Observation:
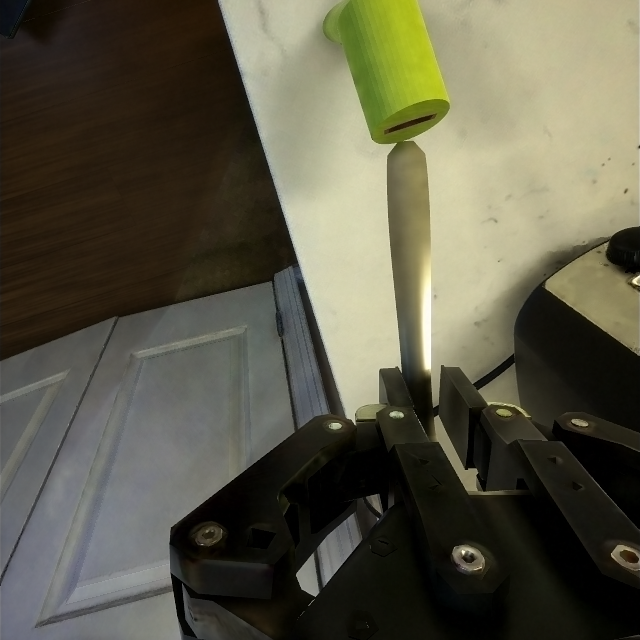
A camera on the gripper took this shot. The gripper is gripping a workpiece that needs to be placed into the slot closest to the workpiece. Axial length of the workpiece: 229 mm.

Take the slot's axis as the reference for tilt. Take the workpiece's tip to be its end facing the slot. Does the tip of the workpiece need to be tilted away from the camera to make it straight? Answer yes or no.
no
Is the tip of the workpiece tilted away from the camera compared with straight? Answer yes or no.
yes
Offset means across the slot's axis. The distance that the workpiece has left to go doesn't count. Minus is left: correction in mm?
4.1 mm
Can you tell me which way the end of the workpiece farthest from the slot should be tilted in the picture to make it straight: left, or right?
Right
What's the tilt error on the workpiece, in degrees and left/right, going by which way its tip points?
13° right
